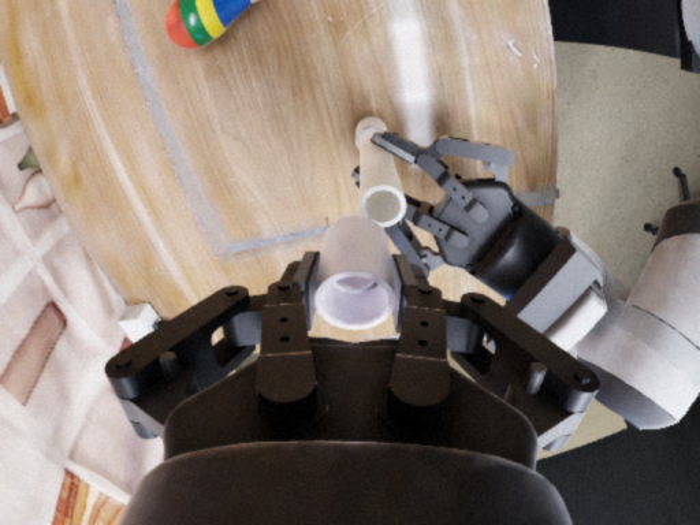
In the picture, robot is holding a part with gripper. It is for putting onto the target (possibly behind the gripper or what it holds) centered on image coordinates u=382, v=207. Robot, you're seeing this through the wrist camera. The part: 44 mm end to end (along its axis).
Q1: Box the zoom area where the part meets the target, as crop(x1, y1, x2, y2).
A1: crop(280, 110, 490, 320)
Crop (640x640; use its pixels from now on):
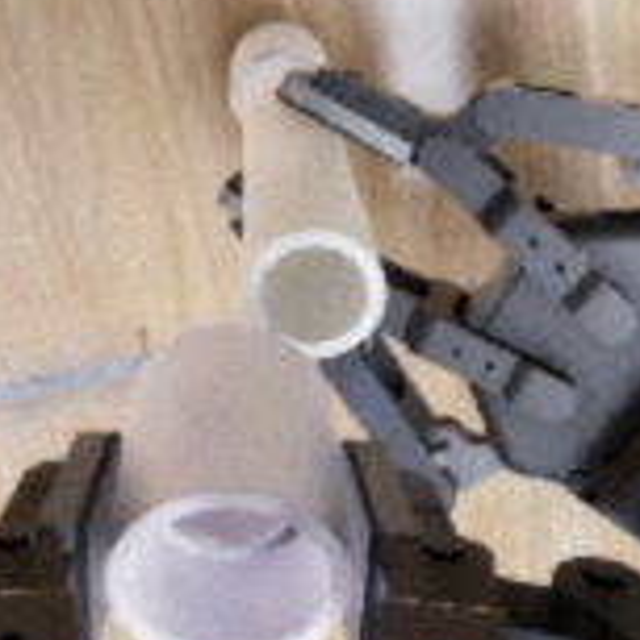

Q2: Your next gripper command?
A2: Shift the part 16 mm to the right and 8 mm nearer to the camera. Then guide it straight on.

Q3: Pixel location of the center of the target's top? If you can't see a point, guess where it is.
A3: (314, 297)

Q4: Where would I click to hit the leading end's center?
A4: (230, 410)

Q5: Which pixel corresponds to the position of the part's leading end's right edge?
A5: (329, 405)

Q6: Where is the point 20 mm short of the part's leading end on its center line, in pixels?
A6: (229, 482)

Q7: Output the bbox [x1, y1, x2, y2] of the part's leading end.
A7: [130, 323, 329, 487]

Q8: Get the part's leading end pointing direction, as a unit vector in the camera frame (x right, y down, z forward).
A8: [0.02, -0.60, 0.80]

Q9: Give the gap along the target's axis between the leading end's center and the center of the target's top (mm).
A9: 25

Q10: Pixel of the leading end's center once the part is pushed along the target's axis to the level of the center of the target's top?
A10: (231, 338)

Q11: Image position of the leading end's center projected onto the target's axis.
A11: (323, 365)
